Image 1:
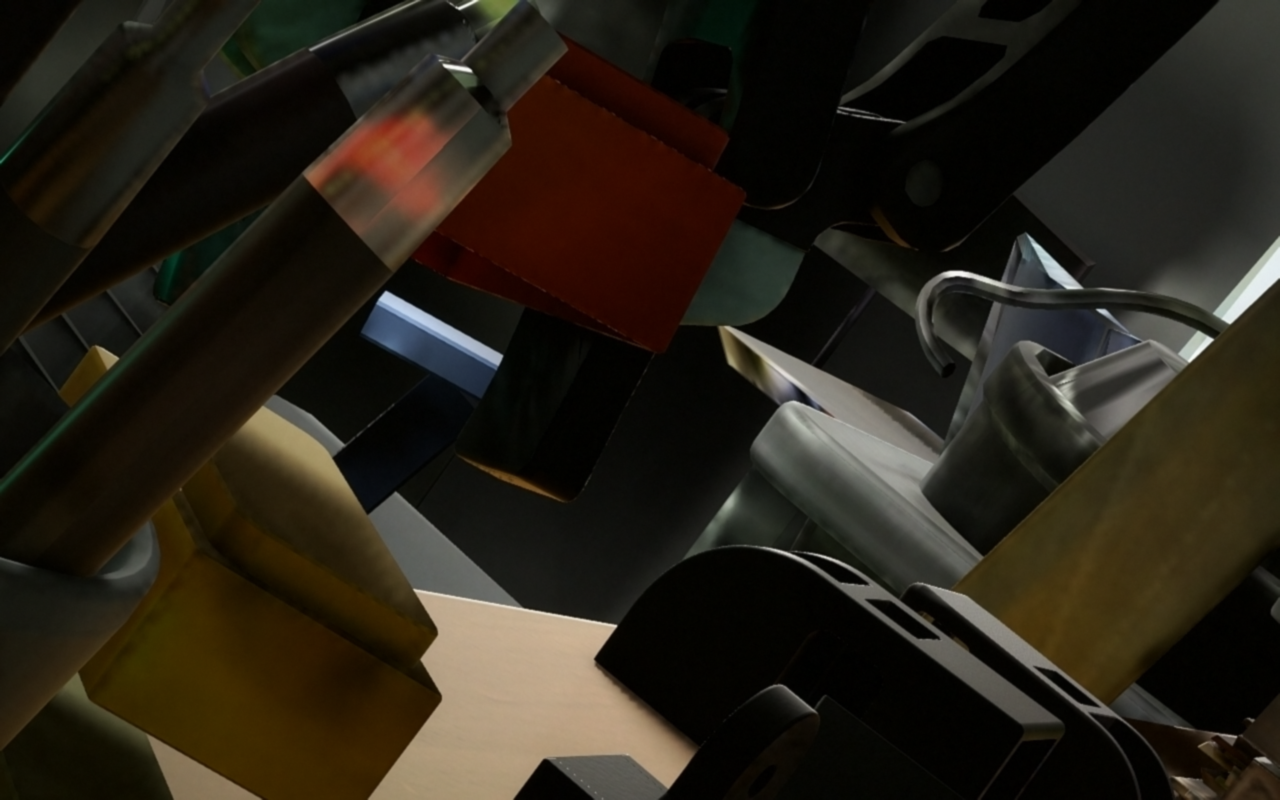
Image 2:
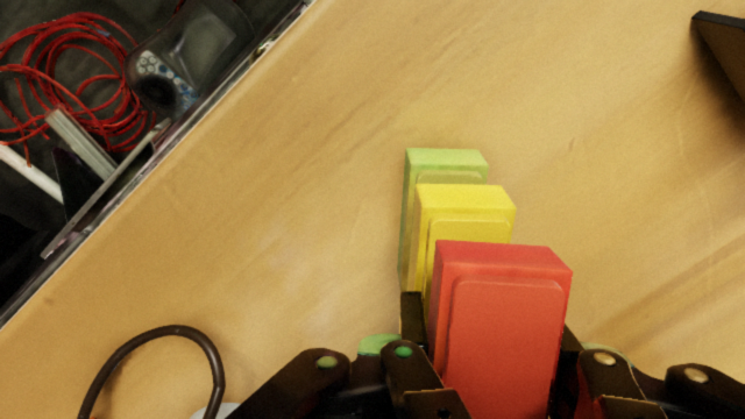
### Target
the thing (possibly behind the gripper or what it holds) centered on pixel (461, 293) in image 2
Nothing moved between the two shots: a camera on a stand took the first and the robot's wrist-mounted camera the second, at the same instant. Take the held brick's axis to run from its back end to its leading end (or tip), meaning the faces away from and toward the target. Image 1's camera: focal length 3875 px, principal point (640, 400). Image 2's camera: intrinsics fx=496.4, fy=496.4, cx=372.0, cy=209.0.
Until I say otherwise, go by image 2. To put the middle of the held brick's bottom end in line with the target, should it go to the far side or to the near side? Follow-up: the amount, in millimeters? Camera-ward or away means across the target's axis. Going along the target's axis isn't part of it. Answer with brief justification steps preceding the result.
Image 2: leading end at (479, 343), target at (461, 293)
Image 1: leading end at (432, 250), target at (285, 476)
Let g be the gap along the axis, d the offset away from image 2's camera, and s the offset to the right in image 2
s ≈ 0.7 mm
In image 2 it looks 15.5 mm out along the axis: 0.62 g + 0.79 d = 15.5
In image 1 it looks 29.1 mm out along the axis: 0.98 g - 0.13 d + 0.12 s = 29.1
Solving: g = 29.2 mm, d = -3.3 mm
So: 3.3 mm to the far side

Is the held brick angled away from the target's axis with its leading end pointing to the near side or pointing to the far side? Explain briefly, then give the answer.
If it were straight, the held brick would be seen about 44° from end-on
It's seen about 31° from end-on
Its back end leans 44 - 31 = 13° to the near side, so its leading end points to the far side
So: Far side

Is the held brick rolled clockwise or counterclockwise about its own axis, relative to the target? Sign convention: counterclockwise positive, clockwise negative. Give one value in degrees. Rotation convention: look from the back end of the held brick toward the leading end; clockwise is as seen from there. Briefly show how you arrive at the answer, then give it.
Across its leading end, its midline runs from (426, 339) to (533, 347)
Matched to the target, that would run from (426, 340) to (533, 346)
So it's rolled about 1° clockwise
So: -1

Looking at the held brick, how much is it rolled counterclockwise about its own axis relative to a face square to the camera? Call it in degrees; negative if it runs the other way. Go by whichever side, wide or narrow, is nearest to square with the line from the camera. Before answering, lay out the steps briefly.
Across its leading end, its midline runs from (426, 339) to (533, 347)
Square to the camera, that would run from (428, 358) to (532, 327)
So it's rolled about 23° clockwise
So: -23
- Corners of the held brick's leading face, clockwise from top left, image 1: (222, 154), (408, 214), (665, 356), (452, 280)
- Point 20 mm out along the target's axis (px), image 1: (393, 328)
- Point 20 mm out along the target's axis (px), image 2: (473, 331)
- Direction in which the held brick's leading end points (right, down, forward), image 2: [0.03, -0.25, 0.97]
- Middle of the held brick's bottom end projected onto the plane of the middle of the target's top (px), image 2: (461, 286)
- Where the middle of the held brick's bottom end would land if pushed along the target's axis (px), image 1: (276, 464)

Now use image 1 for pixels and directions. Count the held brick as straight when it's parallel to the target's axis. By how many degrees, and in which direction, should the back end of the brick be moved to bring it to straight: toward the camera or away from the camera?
10°, toward the camera

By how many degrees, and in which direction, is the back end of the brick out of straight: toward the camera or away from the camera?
10°, away from the camera
